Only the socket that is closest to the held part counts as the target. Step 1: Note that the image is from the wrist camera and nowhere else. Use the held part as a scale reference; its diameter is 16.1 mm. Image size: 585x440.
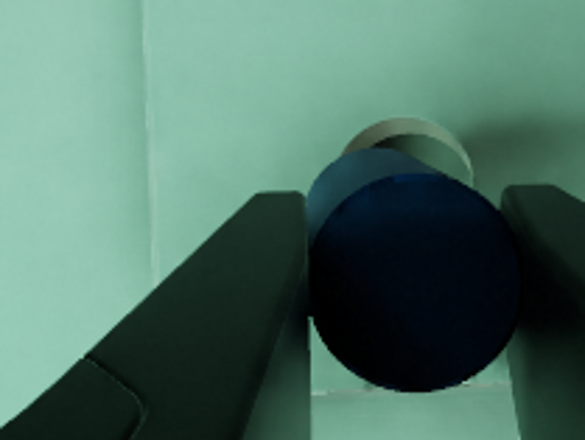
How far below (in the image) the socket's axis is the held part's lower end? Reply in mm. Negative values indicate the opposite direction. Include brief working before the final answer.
Lower end at [376, 221], socket at [403, 187]
Gap along the axis ≈ 14.3 mm
Pushed straight in, it lands at [386, 229]
Its miss has a component of 42.0 px toward the bottom of the picture
Scale that way ≈ 8.4 px/mm
Offset = 42.0 / 8.4 = 5.0 mm
Answer: 5.0
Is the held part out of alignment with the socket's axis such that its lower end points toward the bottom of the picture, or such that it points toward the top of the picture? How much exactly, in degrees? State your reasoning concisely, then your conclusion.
Lower end at [376, 221]
30 mm back along its center line: [396, 253]
If it were straight, that would be at [346, 197]
The difference has a component of 56.4 px toward the bottom of the picture
At about 11.51 px/mm, that's 56.4 / 11.51 = 4.9 mm
Its tail end leans asin(4.9 / 30) = 9° that way, so its lower end points toward the top of the picture
Answer: up, 9°
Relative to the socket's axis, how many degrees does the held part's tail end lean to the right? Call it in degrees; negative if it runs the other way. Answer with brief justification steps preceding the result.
Lower end at [376, 221]
30 mm back along its center line: [396, 253]
If it were straight, that would be at [346, 197]
The difference has a component of 48.9 px to the right
At about 11.46 px/mm, that's 48.9 / 11.46 = 4.3 mm
Its tail end leans asin(4.3 / 30) = 8° that way, so its lower end points to the left
Answer: 8
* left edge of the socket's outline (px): [332, 188]
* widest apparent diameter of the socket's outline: 141 px
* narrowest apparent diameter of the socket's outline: 139 px
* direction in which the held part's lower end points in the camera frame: [0.00, -0.02, 1.00]
